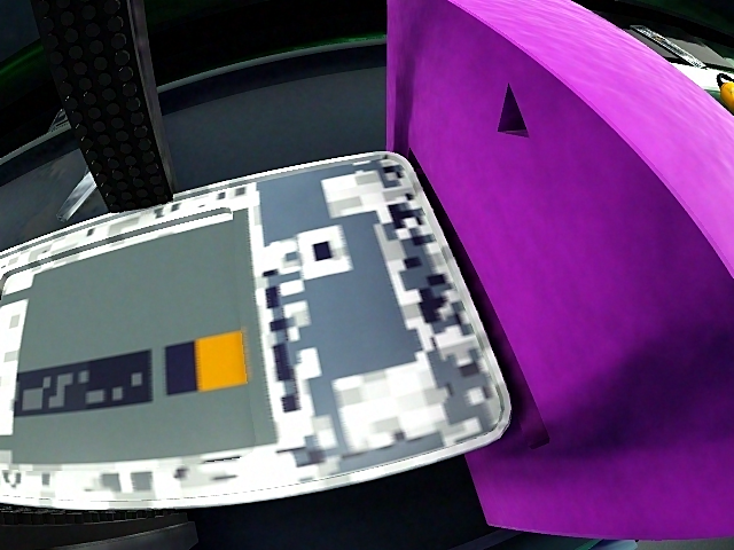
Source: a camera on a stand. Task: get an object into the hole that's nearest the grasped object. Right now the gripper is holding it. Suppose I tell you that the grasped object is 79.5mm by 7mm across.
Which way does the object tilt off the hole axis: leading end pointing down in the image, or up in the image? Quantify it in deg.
down, 1 degree

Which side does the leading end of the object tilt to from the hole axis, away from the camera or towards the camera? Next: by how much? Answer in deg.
0 degrees

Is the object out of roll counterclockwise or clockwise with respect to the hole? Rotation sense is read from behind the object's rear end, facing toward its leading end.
clockwise
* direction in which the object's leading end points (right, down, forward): [0.97, -0.21, 0.13]
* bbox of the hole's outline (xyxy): [407, 146, 551, 450]
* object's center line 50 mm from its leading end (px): [237, 314]
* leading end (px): [454, 267]
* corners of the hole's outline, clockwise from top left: [409, 146], [551, 442], [530, 450], [407, 174]
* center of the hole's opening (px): [465, 273]

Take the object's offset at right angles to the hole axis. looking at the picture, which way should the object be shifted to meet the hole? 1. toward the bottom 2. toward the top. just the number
1

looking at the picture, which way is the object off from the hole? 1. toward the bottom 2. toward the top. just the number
2
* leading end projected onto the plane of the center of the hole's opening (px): [462, 265]
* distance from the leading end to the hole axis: 2.2 mm
